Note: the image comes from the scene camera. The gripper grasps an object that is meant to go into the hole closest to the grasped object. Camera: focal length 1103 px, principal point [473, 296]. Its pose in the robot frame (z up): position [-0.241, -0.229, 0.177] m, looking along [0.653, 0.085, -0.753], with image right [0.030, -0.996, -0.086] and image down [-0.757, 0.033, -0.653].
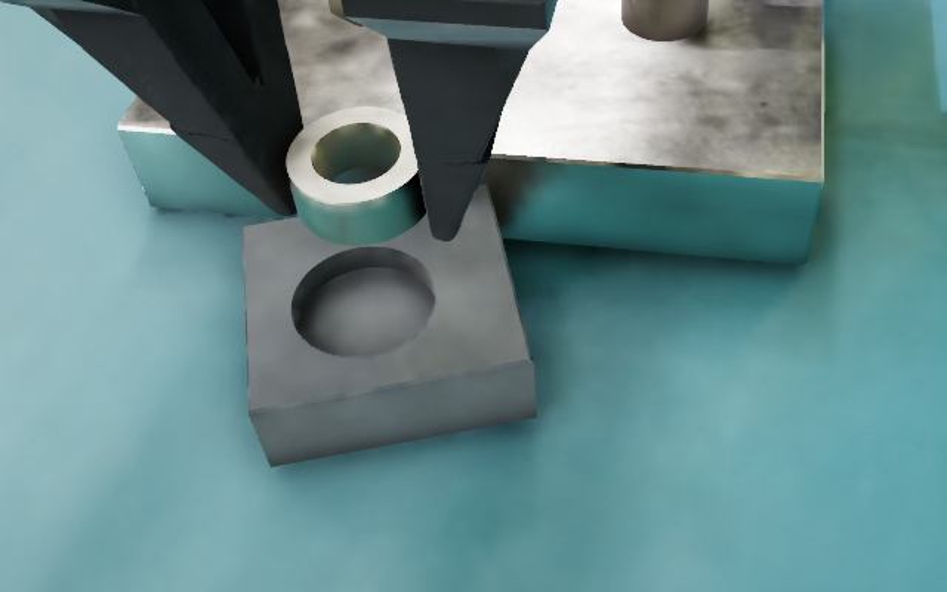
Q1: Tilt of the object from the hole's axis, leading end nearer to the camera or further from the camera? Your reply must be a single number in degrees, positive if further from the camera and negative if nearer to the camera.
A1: +0.6
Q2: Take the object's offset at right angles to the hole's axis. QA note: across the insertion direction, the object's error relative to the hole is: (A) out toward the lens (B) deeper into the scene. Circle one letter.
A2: B
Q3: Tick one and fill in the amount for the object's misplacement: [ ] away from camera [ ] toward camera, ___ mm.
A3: Away from camera, 4.4 mm
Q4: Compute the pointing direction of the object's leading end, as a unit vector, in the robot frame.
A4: [0.01, 0.00, -1.00]
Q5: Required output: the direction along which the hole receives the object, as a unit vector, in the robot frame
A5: [0.00, 0.00, -1.00]
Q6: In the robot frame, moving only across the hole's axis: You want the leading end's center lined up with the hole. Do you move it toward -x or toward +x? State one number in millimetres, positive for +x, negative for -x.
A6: -5.5
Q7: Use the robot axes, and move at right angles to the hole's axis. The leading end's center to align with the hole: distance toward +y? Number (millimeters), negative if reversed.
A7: +3.5
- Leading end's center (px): [365, 195]
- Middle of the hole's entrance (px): [363, 299]
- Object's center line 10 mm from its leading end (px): [356, 154]
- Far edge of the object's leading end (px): [354, 151]
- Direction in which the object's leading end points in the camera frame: [0.08, 0.64, 0.76]
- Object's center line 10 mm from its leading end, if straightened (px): [356, 154]
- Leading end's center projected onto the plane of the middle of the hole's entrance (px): [383, 277]
